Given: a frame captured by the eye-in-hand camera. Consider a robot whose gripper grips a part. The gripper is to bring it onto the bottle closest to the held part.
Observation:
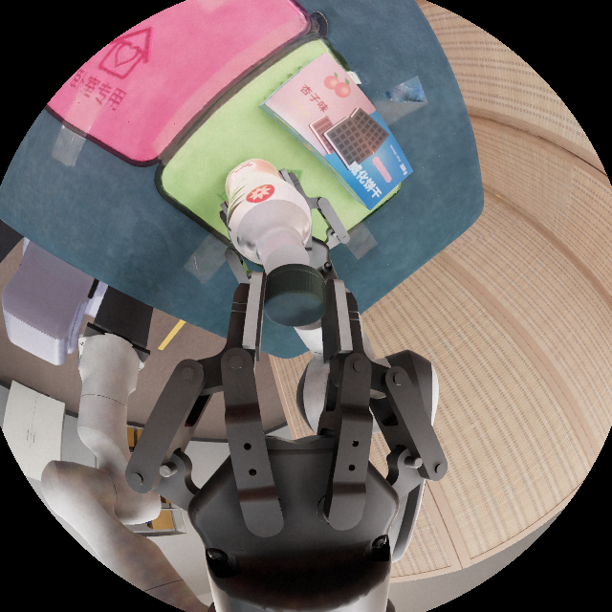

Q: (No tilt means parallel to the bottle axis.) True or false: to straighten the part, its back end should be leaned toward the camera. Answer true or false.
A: true
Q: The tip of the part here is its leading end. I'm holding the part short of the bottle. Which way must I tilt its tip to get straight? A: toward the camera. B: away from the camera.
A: B
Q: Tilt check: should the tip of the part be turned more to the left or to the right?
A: left
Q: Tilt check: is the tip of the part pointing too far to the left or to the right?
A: right
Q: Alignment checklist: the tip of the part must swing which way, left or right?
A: left
